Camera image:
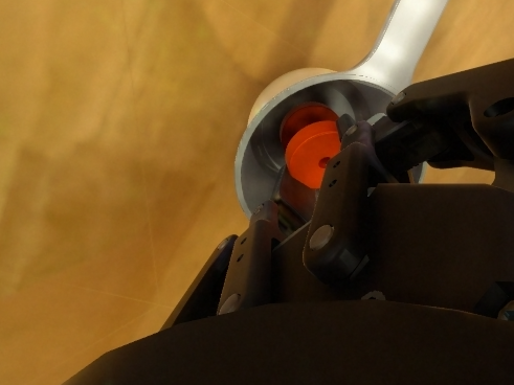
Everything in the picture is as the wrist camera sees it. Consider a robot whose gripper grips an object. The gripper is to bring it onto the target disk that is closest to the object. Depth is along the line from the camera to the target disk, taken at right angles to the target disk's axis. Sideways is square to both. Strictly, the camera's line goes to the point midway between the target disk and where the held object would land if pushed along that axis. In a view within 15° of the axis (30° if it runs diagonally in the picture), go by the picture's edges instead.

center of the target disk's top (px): [313, 137]
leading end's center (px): [319, 150]
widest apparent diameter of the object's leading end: 71 px
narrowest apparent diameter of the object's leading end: 52 px
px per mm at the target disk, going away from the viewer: 1.6
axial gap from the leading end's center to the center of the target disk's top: 18.2 mm
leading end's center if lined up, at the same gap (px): [321, 149]
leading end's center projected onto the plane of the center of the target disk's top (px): [312, 137]
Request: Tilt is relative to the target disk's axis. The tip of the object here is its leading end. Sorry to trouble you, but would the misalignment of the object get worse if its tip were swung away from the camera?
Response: No
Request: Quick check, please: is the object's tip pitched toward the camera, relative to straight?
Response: Yes
